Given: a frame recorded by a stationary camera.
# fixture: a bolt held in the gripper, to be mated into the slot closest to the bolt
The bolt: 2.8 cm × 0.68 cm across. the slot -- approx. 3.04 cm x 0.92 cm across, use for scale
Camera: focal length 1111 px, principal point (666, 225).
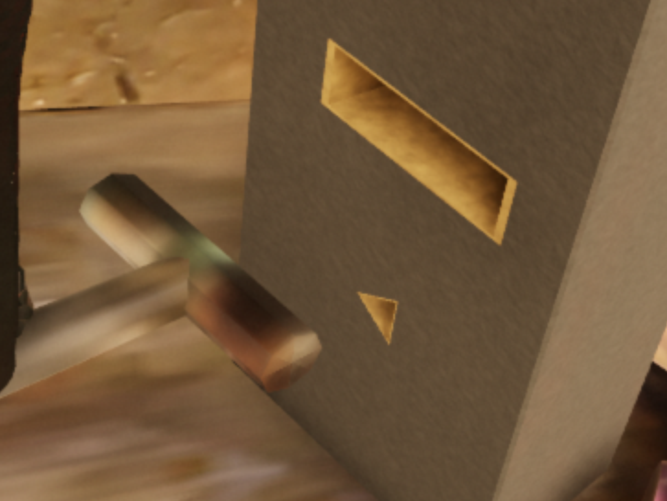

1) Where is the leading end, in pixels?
(228, 265)

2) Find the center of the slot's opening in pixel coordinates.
(412, 139)

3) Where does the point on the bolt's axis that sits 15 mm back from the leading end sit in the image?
(81, 326)

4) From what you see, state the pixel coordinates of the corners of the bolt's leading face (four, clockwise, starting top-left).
(143, 169), (325, 327), (318, 366), (142, 209)

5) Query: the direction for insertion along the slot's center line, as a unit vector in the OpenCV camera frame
[0.59, -0.37, 0.72]

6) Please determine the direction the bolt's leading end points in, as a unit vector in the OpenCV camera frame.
[0.58, -0.34, 0.74]

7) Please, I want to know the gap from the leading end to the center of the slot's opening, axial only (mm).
31.9 mm

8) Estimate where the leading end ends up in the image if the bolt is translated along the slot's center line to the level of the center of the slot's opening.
(461, 160)

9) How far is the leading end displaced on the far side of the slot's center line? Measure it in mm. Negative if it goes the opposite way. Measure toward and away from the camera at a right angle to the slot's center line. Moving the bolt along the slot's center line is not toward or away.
-7.0

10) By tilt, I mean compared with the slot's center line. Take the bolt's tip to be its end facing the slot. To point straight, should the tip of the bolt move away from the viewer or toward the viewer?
toward

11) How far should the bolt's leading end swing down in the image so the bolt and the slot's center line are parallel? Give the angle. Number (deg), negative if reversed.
-1

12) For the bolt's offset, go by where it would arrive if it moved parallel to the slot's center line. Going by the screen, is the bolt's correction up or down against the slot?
The correction is up on the screen.

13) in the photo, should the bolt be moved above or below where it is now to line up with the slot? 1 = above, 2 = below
1
